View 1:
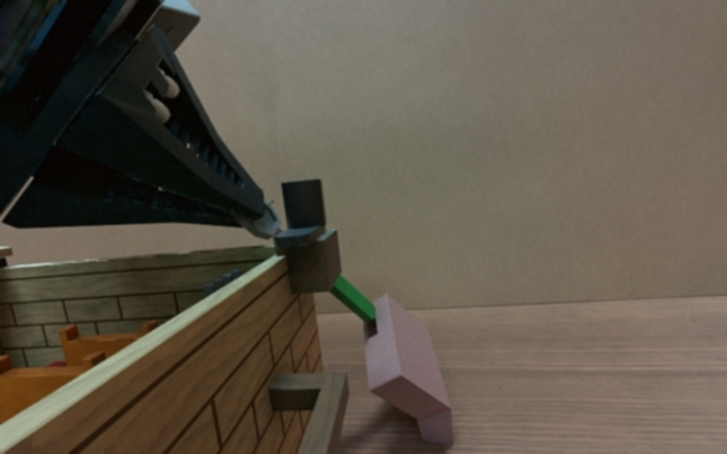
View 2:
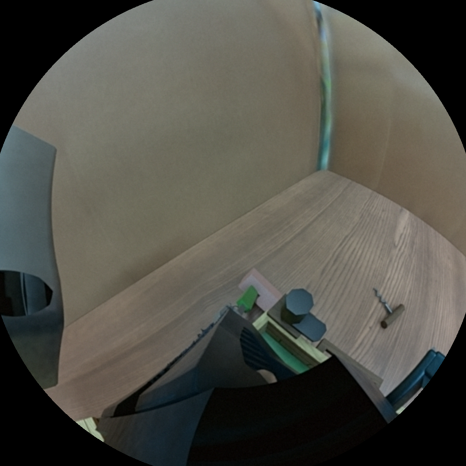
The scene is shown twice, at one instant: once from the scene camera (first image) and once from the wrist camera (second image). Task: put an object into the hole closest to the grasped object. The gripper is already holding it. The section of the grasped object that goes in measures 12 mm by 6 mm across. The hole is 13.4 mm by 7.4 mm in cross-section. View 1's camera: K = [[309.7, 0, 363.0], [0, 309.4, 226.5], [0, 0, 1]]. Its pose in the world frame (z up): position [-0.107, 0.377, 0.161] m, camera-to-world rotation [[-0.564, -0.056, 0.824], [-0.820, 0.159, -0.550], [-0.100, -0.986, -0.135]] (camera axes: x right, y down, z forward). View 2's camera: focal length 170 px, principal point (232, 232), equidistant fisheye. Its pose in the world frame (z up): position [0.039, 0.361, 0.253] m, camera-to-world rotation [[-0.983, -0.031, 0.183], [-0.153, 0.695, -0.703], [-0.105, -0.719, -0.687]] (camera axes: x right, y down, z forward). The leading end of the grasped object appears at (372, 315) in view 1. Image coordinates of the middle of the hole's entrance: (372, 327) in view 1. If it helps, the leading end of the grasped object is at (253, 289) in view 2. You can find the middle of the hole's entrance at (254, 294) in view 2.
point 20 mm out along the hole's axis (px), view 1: (351, 311)
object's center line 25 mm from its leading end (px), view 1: (346, 292)
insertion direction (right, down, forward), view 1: [0.63, 0.61, 0.47]
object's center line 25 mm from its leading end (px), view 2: (249, 295)
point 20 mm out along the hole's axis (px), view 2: (253, 299)
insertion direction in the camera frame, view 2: [0.18, 0.05, 0.98]
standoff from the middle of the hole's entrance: 3.7 mm
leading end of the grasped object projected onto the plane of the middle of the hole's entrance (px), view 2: (253, 289)
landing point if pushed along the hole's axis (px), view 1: (375, 318)
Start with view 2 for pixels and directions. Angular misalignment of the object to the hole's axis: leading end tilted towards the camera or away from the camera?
away
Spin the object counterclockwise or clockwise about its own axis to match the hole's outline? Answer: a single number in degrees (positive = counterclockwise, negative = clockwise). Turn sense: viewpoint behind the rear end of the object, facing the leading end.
+6
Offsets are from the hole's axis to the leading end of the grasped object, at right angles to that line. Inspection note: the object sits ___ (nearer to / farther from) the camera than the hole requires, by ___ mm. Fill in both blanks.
Nearer to, 5.7 mm
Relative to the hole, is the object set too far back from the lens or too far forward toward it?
Too far forward toward the lens, 5.7 mm.
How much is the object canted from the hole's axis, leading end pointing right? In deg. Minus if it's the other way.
+4
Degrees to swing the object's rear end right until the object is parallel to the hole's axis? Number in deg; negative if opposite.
+4
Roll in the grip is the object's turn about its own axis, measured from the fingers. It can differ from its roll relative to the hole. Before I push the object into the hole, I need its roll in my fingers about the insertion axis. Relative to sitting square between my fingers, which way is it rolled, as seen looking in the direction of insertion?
Clockwise
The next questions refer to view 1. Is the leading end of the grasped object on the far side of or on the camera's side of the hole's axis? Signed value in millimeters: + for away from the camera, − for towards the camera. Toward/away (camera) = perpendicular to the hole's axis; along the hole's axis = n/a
+2.1
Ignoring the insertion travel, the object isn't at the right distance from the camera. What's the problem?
It's too far from the camera.
